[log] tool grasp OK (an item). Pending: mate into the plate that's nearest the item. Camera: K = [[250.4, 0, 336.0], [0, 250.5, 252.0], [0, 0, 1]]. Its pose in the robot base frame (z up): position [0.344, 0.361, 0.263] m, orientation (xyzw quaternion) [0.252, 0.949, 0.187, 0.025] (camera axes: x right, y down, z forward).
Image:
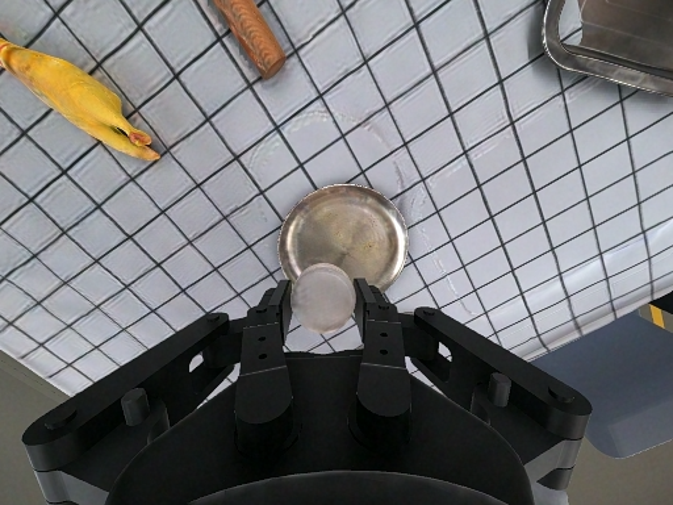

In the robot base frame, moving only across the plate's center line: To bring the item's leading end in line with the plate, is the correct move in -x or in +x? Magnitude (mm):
13 mm -x
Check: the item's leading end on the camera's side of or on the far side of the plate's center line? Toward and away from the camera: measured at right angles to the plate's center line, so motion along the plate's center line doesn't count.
camera's side
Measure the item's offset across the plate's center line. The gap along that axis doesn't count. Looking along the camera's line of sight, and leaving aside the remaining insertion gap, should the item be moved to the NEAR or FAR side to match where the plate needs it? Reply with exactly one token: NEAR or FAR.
FAR
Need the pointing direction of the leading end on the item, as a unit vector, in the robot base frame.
[0.14, 0.24, -0.96]
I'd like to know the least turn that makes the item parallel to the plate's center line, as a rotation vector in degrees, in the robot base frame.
[-14, 8, 0]
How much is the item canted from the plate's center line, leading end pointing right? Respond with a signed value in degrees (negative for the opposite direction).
-2
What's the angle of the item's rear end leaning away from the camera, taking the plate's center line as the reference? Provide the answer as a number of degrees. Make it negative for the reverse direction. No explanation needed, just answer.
-16
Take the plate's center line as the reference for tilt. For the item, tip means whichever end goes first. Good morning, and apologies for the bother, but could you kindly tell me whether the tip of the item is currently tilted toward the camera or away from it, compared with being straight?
Away
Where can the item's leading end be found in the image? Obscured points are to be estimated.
x=323, y=293
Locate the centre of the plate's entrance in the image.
x=344, y=251
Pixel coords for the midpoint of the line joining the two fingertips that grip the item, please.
x=323, y=297
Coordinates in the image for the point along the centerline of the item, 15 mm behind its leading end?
x=323, y=299
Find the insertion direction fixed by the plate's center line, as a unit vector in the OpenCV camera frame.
[-0.05, -0.37, 0.93]
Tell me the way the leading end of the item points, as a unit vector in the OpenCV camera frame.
[-0.05, -0.10, 0.99]
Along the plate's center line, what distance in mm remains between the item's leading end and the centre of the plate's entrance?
Can't tell exactly from this far: roughly 100 to 127 mm. A closer look would help.
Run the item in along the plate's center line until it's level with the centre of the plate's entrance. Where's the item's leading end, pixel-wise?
x=323, y=240
